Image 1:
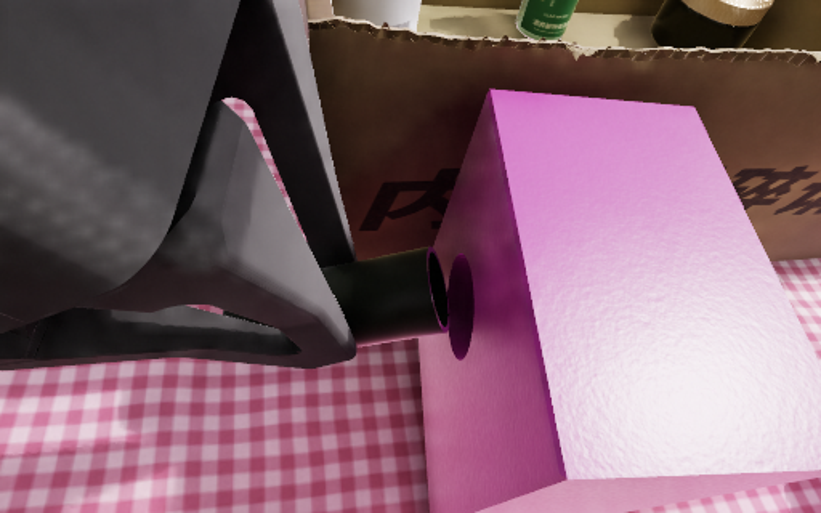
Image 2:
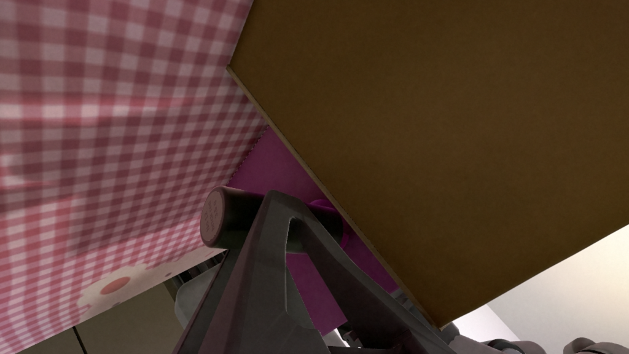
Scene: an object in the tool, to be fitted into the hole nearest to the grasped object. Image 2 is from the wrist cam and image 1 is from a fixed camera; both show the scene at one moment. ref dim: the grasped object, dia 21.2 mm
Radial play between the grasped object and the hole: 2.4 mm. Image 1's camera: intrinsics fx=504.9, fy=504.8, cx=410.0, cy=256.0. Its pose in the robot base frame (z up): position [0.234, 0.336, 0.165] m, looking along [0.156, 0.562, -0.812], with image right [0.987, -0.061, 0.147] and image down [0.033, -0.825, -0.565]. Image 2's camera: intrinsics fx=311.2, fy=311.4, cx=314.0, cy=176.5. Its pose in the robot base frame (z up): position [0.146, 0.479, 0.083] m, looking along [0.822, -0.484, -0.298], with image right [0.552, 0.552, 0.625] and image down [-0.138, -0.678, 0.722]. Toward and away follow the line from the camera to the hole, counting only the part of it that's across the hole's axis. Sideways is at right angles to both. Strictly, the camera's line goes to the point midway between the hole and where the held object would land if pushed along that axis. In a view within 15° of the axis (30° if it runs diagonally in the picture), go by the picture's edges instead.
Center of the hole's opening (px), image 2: (324, 226)
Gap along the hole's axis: 5.4 mm
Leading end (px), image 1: (438, 289)
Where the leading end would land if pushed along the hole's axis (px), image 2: (332, 227)
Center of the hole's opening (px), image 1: (459, 306)
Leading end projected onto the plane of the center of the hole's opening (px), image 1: (460, 289)
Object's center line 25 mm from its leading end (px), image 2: (280, 225)
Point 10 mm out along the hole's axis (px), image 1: (419, 305)

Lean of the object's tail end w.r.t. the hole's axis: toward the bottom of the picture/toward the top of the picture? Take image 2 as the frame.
Up

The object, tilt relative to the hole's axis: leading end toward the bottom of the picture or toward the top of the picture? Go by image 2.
Down

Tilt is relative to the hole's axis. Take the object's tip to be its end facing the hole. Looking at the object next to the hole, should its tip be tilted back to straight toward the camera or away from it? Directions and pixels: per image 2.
Its tip should be tilted back away from the camera.

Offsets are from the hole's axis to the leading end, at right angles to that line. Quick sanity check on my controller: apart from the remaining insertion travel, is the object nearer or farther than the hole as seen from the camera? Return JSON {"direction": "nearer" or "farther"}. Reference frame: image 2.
{"direction": "nearer"}

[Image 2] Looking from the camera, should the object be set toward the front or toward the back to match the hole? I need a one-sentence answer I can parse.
It should be set toward the back.

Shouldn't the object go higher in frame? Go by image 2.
Yes

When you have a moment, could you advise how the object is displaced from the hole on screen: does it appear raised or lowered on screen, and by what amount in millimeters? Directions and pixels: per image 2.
Lowered, 2.1 mm
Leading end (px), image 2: (326, 231)
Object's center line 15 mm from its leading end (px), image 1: (380, 299)
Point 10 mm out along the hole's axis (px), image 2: (312, 232)
